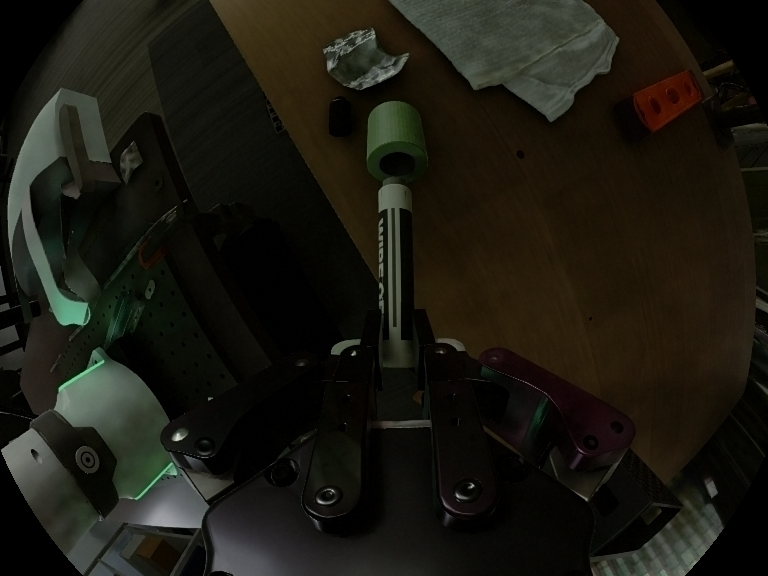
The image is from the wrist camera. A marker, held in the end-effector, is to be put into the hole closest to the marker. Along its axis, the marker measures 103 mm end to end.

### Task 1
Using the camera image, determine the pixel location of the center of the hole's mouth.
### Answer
(397, 164)
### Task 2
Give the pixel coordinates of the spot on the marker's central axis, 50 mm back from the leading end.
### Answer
(396, 262)
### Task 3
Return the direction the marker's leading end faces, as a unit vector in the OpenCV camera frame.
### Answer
[0.00, -0.99, 0.15]
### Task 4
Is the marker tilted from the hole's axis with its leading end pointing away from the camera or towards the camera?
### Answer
Towards
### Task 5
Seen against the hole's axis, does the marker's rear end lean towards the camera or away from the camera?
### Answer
Away
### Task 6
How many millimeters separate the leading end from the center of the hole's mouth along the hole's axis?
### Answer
5.6 mm
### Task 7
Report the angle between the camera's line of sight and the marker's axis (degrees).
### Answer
59°
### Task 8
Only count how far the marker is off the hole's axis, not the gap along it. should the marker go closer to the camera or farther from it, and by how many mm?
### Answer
closer to the camera, 3.6 mm
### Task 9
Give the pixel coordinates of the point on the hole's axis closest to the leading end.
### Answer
(397, 171)
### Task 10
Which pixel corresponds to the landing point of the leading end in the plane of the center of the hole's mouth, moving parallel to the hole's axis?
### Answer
(394, 169)
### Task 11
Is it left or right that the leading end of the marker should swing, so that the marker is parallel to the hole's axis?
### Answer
Left
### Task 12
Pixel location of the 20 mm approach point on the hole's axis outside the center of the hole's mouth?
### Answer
(399, 191)
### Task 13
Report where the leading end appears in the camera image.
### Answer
(394, 176)
